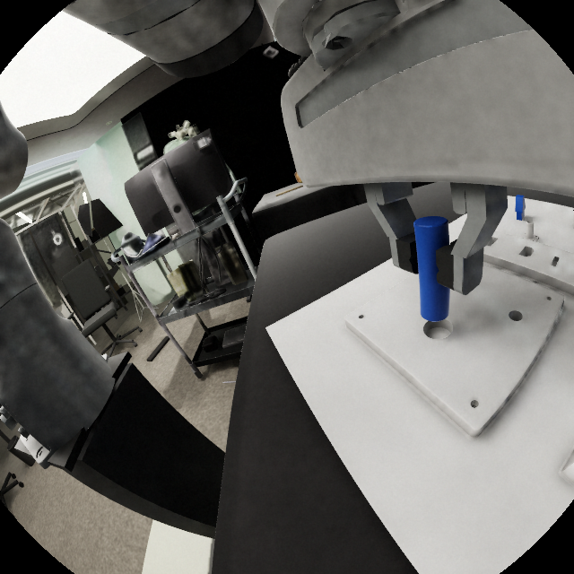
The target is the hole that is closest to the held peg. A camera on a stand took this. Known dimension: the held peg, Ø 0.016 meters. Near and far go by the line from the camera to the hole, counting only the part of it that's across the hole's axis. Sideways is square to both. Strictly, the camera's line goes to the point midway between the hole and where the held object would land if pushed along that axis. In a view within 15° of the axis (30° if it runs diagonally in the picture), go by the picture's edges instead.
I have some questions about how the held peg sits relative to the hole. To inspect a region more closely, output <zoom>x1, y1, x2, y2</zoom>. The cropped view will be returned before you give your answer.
<zoom>360, 140, 570, 350</zoom>
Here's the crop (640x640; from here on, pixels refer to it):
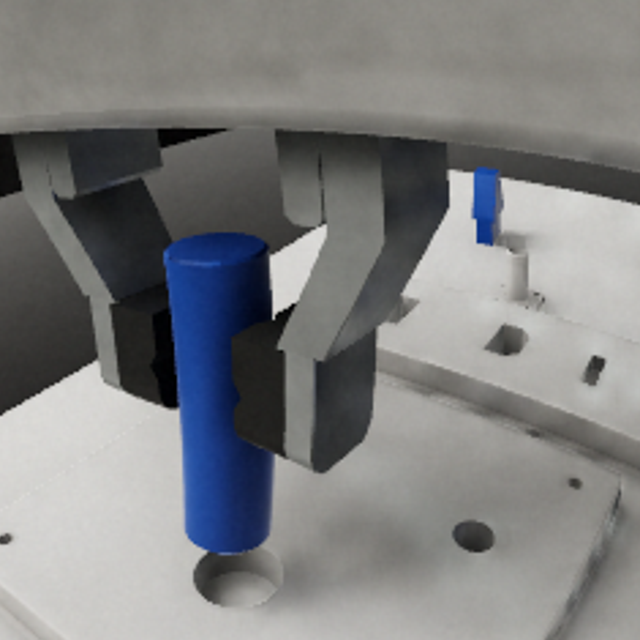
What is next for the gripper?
Swing the held peg's rear end 3 degrees left and 3 degrees towards the camera, pivoting on its bottom. Shift the held peg 1.8 mm right and 1.2 mm away from the camera. Then guide it straight in.
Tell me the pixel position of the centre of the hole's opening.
[237, 573]
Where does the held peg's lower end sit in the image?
[227, 527]
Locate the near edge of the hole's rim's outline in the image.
[237, 607]
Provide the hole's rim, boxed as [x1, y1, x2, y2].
[193, 542, 282, 606]
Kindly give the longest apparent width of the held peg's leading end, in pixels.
88
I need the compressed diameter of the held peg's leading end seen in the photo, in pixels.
55
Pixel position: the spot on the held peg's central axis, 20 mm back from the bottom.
[227, 424]
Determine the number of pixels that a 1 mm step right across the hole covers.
5.2
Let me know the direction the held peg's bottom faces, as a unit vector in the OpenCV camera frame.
[0.30, 0.86, 0.41]
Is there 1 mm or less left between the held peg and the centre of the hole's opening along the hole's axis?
No
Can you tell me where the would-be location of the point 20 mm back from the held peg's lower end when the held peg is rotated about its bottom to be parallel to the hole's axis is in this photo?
[222, 428]
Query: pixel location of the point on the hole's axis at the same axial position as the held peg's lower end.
[237, 522]
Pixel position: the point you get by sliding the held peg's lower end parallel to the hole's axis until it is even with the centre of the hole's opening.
[228, 578]
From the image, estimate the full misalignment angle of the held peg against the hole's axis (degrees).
4
